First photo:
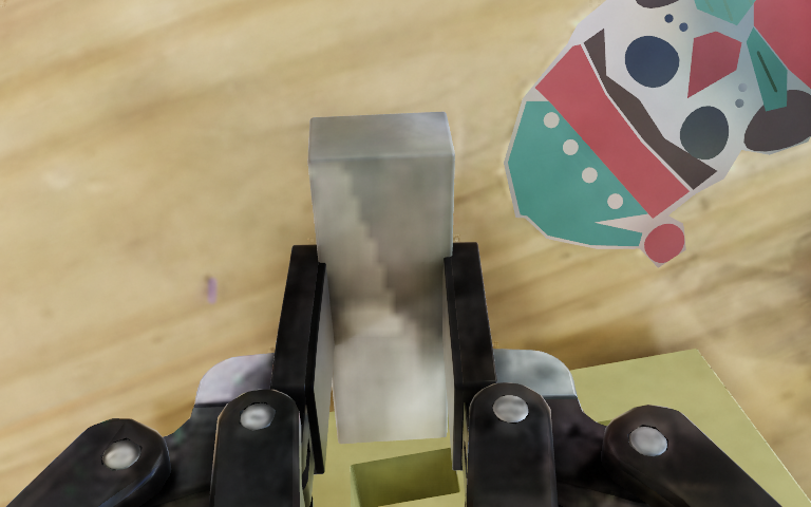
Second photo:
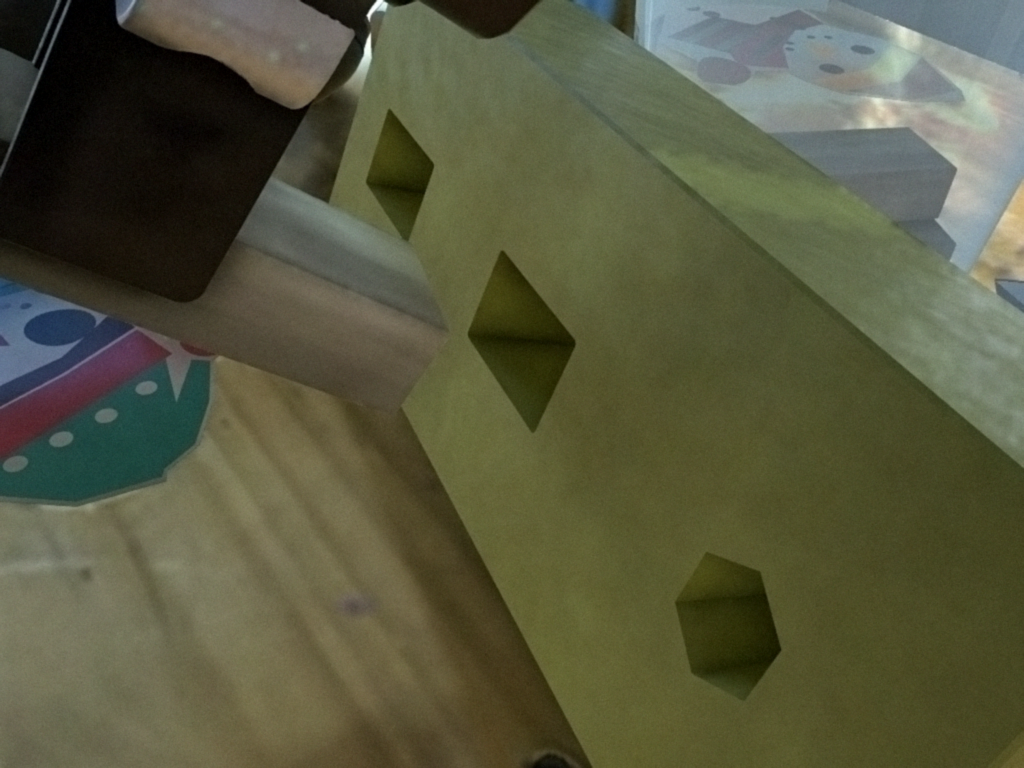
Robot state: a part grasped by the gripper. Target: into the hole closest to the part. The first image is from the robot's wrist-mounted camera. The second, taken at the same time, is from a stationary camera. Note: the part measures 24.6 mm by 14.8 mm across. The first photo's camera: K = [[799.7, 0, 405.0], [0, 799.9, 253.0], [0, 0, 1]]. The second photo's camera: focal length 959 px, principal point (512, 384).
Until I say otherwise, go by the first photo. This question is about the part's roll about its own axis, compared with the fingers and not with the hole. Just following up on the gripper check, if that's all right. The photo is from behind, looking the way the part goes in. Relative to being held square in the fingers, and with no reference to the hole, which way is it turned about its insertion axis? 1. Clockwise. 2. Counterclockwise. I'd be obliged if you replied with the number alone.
2
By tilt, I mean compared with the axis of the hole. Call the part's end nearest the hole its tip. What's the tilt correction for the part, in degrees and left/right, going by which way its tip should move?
6° right
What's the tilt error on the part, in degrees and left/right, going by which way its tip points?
6° left
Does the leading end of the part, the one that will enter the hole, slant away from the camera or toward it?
away
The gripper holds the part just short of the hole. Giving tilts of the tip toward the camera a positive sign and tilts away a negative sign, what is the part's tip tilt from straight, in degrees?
-14°
